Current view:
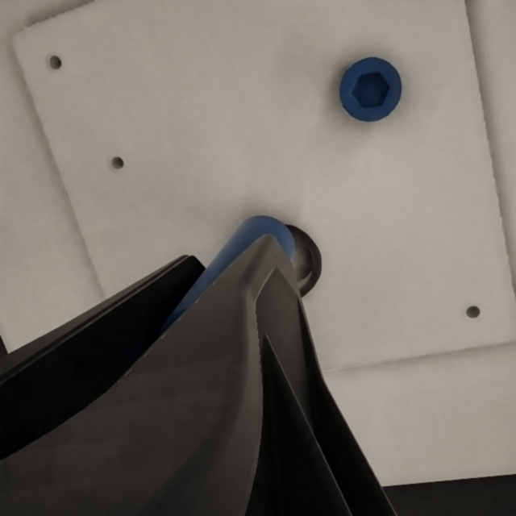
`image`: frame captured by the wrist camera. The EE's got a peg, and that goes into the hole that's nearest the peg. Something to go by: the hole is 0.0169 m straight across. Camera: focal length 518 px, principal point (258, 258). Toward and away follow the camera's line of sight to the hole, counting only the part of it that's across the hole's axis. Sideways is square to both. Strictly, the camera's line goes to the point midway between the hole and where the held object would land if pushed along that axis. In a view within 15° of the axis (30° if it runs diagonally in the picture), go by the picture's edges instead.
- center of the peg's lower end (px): (263, 245)
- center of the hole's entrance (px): (281, 263)
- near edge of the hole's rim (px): (297, 237)
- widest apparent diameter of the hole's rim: 63 px
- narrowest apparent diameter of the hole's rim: 59 px
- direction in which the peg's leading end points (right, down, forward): [0.22, -0.37, 0.90]
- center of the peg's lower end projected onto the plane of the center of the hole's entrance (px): (270, 236)
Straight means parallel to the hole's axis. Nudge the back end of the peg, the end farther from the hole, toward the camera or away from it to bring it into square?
Toward the camera
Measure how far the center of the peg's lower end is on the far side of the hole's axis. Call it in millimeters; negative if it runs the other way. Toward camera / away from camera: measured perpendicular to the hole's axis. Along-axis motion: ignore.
-5
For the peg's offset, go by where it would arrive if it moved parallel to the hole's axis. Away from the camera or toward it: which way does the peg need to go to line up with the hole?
away
